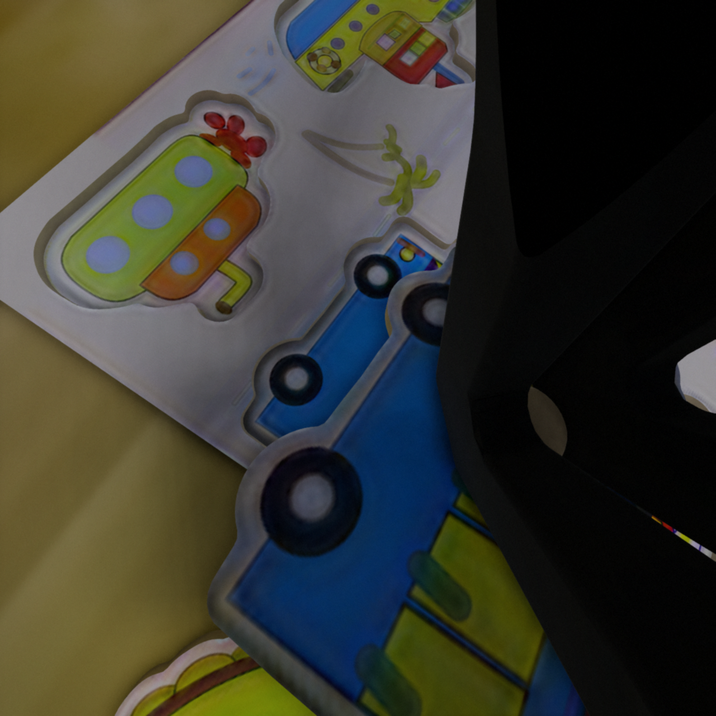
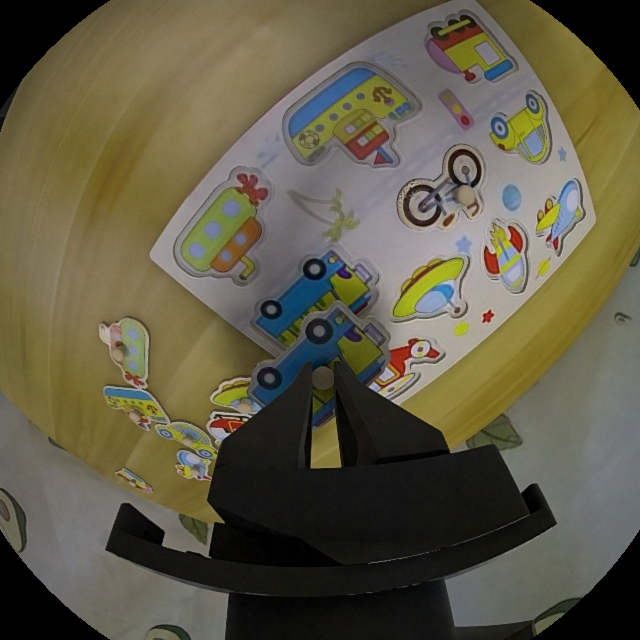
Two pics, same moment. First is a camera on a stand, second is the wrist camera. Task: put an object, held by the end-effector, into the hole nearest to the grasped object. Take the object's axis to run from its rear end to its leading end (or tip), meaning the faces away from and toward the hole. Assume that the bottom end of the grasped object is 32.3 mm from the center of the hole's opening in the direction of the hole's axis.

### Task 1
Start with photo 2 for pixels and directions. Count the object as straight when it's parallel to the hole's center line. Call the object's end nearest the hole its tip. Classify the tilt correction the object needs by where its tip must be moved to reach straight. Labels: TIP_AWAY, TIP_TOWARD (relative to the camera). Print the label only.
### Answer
TIP_TOWARD
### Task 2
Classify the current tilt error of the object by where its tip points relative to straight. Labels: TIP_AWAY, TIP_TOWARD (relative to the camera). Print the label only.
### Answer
TIP_AWAY
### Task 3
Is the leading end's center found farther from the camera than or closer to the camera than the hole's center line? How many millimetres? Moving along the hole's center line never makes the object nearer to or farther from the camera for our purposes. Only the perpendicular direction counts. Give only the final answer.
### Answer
Farther, 22.0 mm
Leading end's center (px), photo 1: (482, 435)
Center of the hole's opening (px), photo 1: (399, 346)
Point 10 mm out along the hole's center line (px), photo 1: (409, 337)
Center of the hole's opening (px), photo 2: (316, 305)
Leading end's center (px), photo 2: (321, 368)
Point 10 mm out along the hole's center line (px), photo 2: (317, 313)
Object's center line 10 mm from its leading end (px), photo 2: (322, 376)
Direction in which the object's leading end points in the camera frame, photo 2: [-0.04, -0.21, 0.98]
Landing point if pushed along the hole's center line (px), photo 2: (318, 336)
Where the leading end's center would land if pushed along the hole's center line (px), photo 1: (419, 429)
